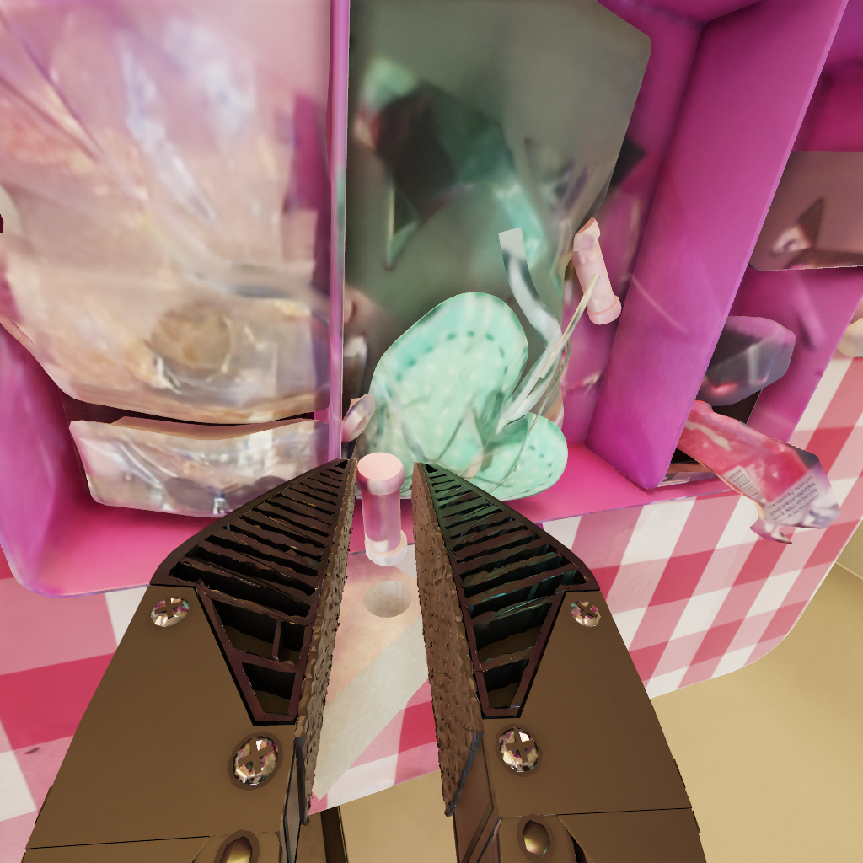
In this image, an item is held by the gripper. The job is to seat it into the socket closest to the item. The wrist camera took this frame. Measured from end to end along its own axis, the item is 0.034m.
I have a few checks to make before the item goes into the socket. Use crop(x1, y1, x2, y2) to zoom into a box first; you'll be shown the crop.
crop(230, 410, 500, 680)
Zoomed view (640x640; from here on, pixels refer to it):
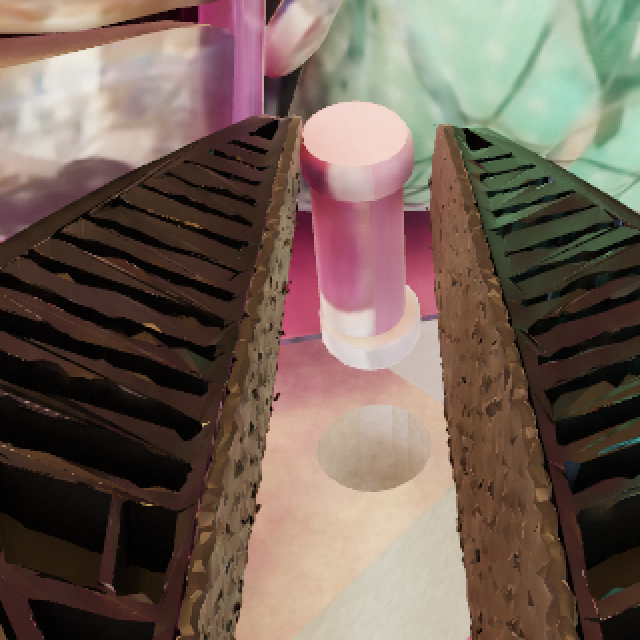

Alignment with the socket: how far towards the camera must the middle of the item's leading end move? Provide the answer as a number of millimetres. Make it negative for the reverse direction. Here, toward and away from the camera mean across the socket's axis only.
+0.4

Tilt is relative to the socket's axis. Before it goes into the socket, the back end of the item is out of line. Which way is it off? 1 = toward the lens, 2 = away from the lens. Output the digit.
1

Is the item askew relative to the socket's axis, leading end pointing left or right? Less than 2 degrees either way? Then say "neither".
neither

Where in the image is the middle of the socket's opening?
x=374, y=446

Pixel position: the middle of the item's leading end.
x=371, y=334

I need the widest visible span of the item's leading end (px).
99 px

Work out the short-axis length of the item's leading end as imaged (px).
77 px

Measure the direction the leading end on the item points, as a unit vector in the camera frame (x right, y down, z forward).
[-0.05, 0.82, 0.57]

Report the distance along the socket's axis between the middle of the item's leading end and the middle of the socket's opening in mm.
19.5 mm

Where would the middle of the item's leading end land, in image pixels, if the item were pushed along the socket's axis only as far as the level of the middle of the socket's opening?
x=374, y=444

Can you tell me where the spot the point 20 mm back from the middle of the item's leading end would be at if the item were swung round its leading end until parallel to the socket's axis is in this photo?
x=367, y=205

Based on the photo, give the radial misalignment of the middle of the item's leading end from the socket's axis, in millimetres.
0.4 mm
